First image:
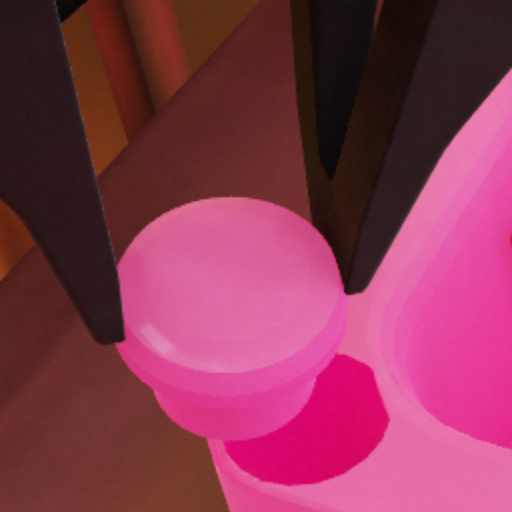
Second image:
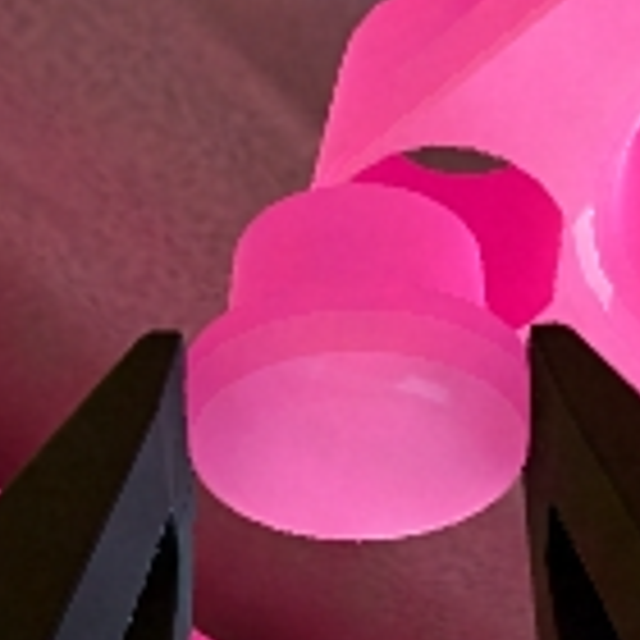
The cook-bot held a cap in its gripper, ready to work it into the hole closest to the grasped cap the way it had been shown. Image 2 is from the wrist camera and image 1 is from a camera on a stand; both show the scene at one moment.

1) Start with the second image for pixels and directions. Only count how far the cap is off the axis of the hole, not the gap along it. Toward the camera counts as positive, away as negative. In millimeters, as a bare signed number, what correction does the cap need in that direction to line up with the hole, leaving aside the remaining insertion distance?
-3.2

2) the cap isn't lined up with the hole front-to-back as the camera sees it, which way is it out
forward, toward the camera

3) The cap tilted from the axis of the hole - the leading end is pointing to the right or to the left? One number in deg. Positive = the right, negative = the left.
-7

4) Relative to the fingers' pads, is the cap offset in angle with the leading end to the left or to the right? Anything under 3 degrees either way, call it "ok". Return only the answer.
ok

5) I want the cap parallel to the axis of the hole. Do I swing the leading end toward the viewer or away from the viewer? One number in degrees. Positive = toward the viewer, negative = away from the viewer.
-10

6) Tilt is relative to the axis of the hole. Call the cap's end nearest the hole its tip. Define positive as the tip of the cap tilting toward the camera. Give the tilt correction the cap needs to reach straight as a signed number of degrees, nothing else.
-10
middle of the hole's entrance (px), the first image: [306, 415]
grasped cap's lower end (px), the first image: [234, 369]
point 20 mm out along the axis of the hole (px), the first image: [282, 316]
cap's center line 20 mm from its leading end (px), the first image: [228, 280]
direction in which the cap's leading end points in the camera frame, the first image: [-0.08, 0.60, 0.80]
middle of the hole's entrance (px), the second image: [447, 250]
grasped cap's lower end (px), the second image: [357, 269]
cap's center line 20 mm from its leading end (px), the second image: [358, 454]
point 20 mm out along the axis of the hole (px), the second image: [433, 390]
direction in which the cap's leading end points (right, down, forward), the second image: [-0.02, -0.61, 0.79]
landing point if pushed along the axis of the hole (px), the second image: [367, 212]
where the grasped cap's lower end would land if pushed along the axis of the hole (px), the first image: [246, 412]
